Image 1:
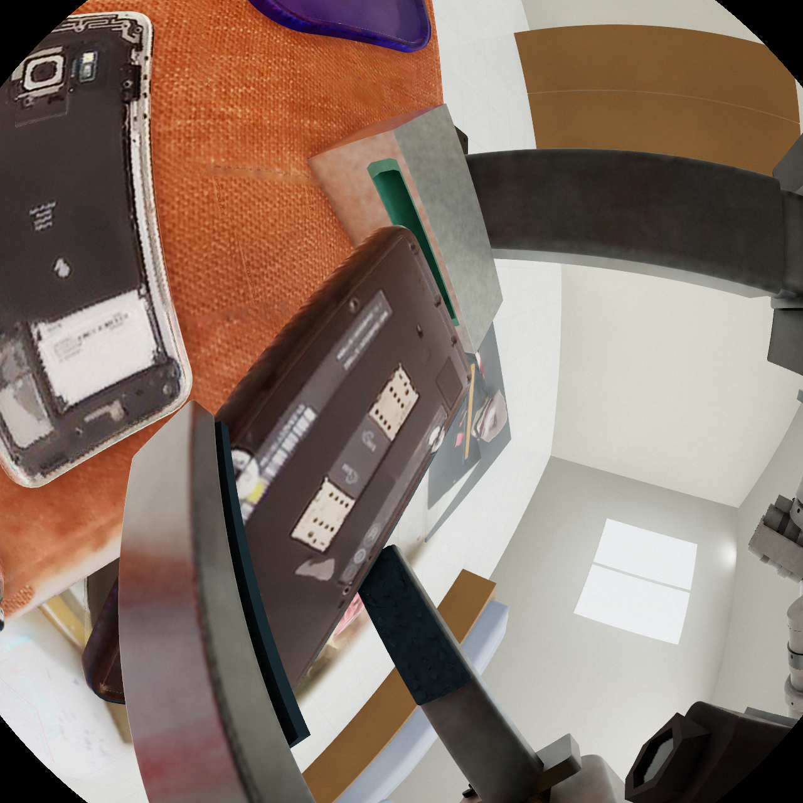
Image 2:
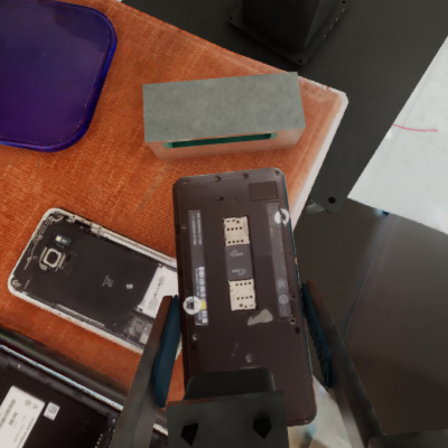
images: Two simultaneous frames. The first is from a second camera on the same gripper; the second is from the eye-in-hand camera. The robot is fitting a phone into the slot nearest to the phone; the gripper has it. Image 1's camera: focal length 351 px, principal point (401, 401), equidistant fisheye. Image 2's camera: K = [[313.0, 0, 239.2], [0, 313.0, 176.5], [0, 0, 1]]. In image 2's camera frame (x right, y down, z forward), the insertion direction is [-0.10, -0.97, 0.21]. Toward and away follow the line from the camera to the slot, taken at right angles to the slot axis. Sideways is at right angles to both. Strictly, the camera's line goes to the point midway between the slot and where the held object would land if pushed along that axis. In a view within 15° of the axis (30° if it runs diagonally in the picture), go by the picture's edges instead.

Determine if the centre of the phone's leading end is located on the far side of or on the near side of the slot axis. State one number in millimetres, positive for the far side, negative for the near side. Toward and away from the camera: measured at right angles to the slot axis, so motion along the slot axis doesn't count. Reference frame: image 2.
-23.6
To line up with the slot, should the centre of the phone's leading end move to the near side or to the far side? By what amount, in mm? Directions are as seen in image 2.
Far side, 23.6 mm
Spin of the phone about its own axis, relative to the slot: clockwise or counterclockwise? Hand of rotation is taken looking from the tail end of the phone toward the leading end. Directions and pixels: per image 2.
Counterclockwise
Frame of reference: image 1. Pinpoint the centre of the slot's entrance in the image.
(418, 252)
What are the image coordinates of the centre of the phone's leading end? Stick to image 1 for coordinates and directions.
(438, 309)
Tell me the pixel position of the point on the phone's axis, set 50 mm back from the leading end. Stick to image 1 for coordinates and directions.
(359, 431)
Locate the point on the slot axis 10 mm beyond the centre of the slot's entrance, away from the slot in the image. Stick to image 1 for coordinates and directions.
(407, 266)
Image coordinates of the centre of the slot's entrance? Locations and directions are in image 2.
(220, 140)
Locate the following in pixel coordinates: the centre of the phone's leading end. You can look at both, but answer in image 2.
(227, 173)
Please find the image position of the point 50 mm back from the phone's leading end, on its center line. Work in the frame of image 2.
(235, 251)
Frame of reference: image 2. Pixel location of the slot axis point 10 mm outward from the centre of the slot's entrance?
(221, 153)
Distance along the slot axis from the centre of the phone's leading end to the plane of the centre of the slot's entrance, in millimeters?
30.8 mm
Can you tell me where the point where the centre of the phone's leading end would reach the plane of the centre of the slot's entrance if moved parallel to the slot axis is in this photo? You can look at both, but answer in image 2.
(223, 128)
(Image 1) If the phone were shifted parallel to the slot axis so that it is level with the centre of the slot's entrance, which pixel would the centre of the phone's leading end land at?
(471, 258)
